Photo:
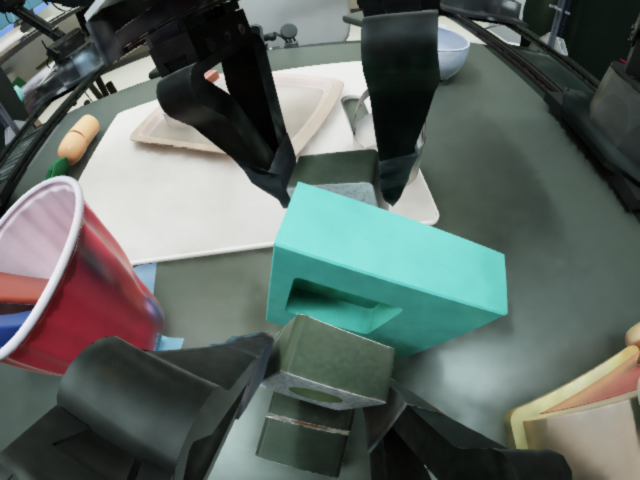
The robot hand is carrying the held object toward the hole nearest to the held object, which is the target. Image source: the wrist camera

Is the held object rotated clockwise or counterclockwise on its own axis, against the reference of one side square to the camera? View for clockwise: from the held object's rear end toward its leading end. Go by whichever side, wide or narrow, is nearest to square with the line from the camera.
Clockwise
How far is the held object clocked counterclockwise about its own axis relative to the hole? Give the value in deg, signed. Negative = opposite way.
-10
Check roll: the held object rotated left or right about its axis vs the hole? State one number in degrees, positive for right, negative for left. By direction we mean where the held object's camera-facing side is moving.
10
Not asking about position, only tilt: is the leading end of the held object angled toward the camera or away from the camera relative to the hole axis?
Away
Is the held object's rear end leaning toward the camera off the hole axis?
Yes
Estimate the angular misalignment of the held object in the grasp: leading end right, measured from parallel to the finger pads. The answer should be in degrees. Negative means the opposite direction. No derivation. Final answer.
-1
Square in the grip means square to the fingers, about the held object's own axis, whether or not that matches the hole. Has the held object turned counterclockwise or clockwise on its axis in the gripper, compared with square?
Clockwise
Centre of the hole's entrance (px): [337, 311]
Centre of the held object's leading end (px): [328, 342]
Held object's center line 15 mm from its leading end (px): [319, 379]
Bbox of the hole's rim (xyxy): [284, 276, 405, 334]
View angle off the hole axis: 70°
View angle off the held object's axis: 69°
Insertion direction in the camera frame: [0.24, -0.82, 0.53]
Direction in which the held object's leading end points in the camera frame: [0.23, -0.74, 0.63]
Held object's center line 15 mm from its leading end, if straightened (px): [318, 380]
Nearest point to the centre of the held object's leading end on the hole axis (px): [329, 342]
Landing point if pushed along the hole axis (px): [336, 310]
